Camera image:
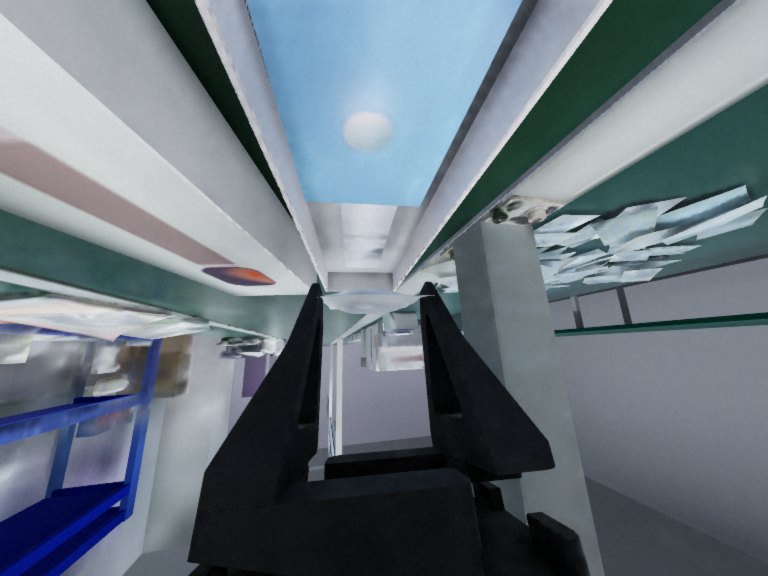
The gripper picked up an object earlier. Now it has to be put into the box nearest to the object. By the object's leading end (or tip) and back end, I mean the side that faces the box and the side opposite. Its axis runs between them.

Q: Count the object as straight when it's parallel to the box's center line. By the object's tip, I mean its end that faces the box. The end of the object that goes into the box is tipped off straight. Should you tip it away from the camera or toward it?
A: away
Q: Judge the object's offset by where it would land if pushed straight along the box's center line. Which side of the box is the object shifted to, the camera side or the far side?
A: The far side, 21 mm.
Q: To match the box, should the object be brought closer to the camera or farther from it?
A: Closer
